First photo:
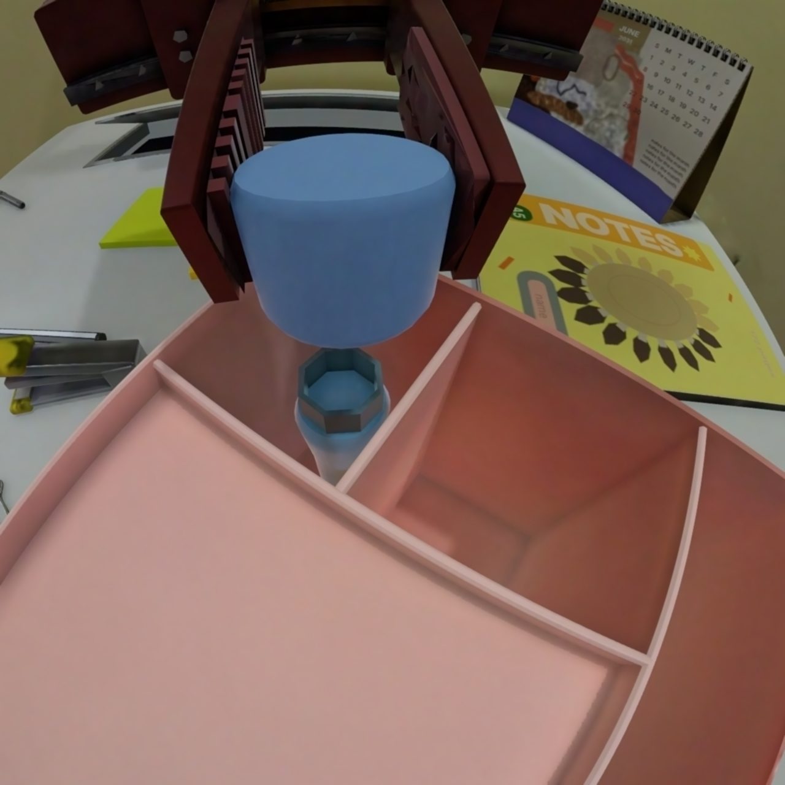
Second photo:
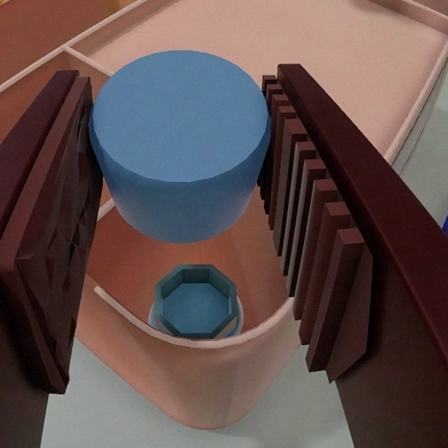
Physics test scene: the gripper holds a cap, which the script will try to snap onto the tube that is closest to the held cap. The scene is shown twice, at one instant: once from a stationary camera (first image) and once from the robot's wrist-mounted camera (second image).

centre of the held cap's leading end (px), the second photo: [181, 184]
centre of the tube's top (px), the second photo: [195, 299]
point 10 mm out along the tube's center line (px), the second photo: [195, 281]
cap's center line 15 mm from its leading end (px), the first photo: [342, 202]
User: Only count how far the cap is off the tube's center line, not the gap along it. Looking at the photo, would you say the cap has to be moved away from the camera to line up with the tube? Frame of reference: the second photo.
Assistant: No
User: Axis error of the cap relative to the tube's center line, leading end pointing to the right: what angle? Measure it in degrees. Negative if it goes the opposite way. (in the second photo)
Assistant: -1
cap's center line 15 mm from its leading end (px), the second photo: [180, 133]
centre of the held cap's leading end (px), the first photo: [347, 292]
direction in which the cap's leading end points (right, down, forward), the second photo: [-0.02, 0.62, 0.79]
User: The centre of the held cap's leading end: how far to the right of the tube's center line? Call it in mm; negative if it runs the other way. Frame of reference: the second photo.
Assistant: -1.8
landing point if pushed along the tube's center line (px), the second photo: [186, 269]
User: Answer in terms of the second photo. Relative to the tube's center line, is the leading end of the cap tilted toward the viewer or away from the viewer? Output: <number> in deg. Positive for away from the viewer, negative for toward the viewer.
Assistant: 6
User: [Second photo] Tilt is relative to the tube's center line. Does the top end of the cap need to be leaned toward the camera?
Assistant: No
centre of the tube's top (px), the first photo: [340, 378]
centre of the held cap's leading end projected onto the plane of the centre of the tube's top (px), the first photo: [351, 408]
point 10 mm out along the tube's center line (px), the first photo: [338, 351]
